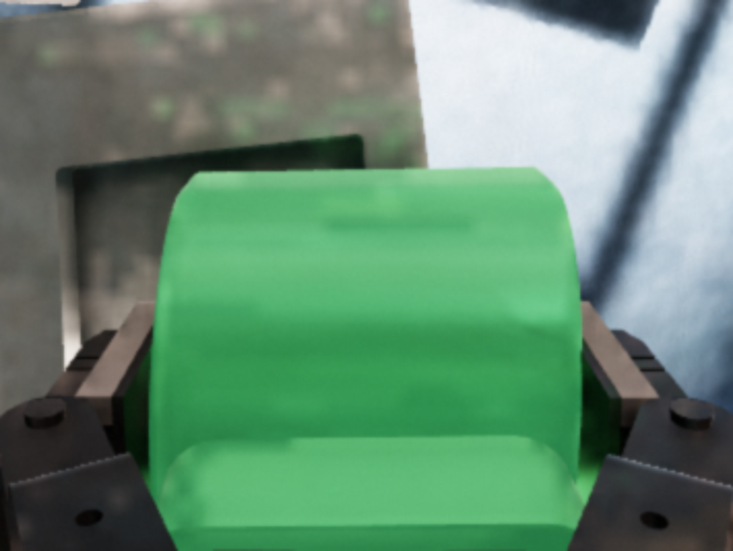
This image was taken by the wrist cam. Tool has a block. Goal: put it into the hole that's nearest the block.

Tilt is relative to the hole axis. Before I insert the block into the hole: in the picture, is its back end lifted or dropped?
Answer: Dropped
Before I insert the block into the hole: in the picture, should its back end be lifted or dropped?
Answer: Lifted
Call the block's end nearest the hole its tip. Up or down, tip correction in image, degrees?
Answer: Down 9°
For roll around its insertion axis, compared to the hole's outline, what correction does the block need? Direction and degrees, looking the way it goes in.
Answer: Counterclockwise 5°
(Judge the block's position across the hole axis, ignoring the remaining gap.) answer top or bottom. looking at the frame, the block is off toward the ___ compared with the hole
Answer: bottom
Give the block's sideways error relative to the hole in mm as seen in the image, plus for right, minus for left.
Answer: +30.4 mm
